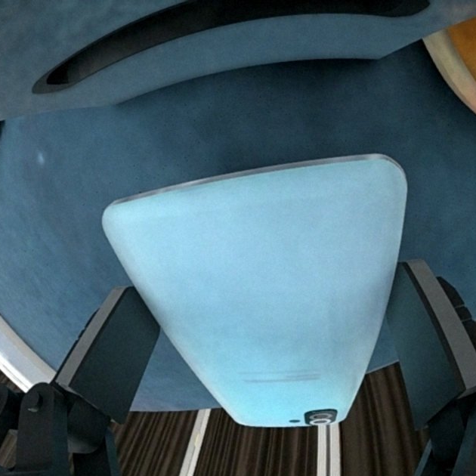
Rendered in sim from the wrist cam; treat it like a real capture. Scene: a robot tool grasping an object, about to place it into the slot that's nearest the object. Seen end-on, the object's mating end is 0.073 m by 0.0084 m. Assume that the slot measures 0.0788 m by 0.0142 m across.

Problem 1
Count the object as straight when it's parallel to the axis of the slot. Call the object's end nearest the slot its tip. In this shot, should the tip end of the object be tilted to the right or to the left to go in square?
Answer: It should be tilted to the right.
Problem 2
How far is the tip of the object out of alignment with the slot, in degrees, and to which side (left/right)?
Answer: 5 degrees, left
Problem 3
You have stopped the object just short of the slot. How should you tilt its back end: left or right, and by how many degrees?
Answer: Left, 5°
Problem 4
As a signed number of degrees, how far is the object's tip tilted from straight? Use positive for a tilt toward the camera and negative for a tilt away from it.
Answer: +5°
